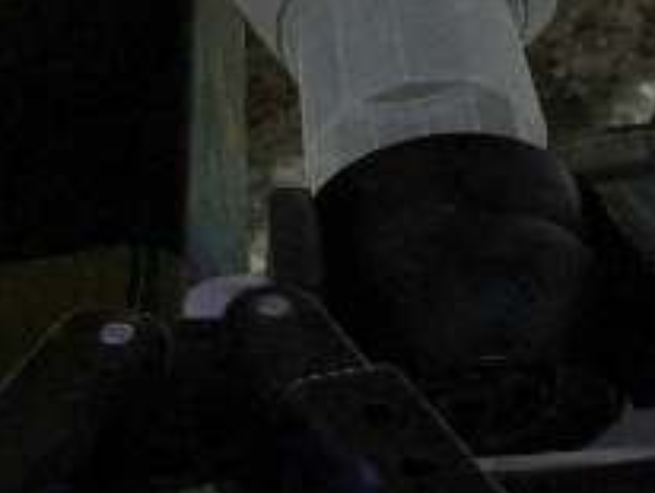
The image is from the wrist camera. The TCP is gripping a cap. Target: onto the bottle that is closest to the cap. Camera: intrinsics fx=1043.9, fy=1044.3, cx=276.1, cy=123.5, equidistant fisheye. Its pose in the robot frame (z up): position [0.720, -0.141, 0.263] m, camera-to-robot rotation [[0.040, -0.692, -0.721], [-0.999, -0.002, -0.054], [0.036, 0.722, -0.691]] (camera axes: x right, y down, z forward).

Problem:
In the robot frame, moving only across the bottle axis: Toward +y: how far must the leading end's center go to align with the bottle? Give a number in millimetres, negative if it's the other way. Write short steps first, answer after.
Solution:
Move to the right ≈ -0.3 mm, along [0.26, -0.97, 0.00]
Move further from the camera ≈ -8.5 mm, along [-0.97, -0.26, 0.00]
y: -0.3 × -0.97 + -8.5 × -0.26 = 2.5 mm
So: 2.5
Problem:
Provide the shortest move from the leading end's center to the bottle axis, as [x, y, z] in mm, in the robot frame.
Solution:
[8.1, 2.5, 0.0]
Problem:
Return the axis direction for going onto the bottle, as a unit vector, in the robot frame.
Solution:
[0.00, 0.00, -1.00]
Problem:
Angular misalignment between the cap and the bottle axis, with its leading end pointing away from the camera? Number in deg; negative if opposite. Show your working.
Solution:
If it were straight, the cap would be seen about 53° from end-on
It's seen about 56° from end-on
Its tail end leans 56 - 53 = 3° further from the camera, so its leading end points nearer to the camera
So: -3
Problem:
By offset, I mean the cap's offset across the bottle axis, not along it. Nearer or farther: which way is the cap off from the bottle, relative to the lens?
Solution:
Farther
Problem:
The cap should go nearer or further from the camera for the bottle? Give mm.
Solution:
Nearer, 8.5 mm.
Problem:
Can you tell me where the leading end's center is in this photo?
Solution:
(439, 220)
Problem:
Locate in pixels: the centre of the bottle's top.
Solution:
(427, 162)
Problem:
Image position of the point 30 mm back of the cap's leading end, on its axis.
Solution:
(464, 378)
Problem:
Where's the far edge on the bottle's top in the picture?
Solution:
(440, 234)
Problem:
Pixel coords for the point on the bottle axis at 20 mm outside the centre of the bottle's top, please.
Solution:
(444, 258)
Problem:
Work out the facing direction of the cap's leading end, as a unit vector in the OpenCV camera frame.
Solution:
[-0.04, -0.76, 0.65]
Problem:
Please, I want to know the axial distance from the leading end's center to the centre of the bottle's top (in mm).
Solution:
6.1 mm
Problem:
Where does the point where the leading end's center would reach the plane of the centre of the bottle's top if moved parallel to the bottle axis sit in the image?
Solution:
(434, 193)
